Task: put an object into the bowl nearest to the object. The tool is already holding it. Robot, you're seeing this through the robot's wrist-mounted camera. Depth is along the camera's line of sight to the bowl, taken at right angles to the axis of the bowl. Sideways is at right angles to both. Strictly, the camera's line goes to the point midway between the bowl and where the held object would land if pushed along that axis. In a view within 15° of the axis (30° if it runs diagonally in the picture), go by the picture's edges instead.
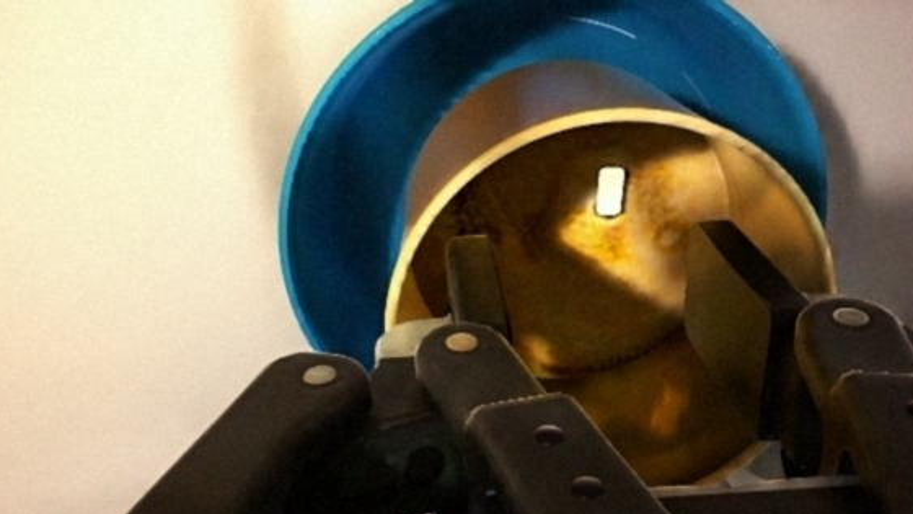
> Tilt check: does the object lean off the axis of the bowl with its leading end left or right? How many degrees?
1 degree left
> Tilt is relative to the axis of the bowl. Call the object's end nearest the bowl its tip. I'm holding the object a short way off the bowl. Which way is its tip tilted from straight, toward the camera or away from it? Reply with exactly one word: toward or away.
away
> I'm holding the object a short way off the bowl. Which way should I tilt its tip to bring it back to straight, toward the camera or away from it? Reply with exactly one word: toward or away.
toward
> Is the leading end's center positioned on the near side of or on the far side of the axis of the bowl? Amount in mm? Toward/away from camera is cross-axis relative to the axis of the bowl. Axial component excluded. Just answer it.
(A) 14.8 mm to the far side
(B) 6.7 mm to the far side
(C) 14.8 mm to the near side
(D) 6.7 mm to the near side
D
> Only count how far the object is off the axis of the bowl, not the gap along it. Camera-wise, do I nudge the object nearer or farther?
farther
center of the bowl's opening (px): (550,244)
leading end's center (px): (557,215)
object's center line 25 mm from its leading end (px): (577,262)
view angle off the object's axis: 22 degrees
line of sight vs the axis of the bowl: 25 degrees
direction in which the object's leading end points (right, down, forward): [0.00, -0.42, 0.91]
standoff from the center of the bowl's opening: 2.1 mm
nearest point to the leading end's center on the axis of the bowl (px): (552,248)
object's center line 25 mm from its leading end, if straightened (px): (576,265)
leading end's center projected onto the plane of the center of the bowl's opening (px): (556,212)
